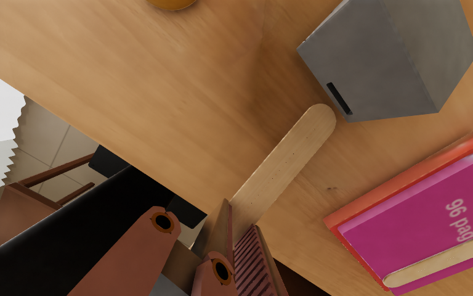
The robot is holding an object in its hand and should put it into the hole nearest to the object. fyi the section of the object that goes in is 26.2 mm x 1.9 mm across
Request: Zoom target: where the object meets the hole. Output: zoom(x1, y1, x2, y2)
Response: zoom(230, 40, 400, 210)
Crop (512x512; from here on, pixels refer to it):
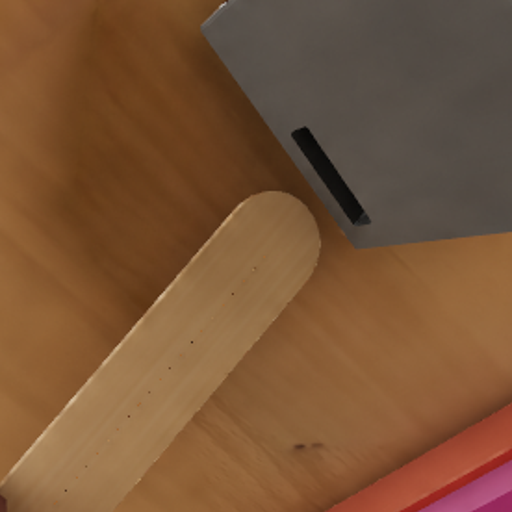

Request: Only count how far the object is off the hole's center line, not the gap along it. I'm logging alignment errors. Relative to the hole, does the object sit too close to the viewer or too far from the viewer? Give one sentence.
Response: It sits too far from the viewer.

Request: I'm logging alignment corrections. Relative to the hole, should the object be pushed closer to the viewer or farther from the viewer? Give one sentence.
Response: It should be pushed closer to the viewer.

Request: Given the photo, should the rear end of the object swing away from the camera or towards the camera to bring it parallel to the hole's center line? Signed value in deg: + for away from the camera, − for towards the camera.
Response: -5.9

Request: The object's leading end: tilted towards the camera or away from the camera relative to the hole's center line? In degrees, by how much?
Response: towards, 5.9°

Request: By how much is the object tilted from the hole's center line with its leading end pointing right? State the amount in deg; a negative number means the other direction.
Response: 0.8

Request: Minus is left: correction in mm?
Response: 0.6 mm

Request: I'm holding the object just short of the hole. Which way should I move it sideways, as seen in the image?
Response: Right.

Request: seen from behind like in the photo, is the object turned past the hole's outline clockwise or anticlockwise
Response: anticlockwise

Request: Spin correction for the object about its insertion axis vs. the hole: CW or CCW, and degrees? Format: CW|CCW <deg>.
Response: CW 3.0
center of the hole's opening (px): (331, 178)
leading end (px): (304, 207)
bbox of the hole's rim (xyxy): [289, 125, 373, 226]
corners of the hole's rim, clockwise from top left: (289, 132), (306, 125), (373, 223), (354, 226)
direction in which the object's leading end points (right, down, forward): [0.66, -0.75, 0.04]
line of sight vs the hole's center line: 46.6°
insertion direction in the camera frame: [0.67, -0.73, 0.14]
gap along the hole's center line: 3.4 mm
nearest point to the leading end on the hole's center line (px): (323, 189)
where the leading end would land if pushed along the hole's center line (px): (312, 197)
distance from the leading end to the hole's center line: 7.6 mm
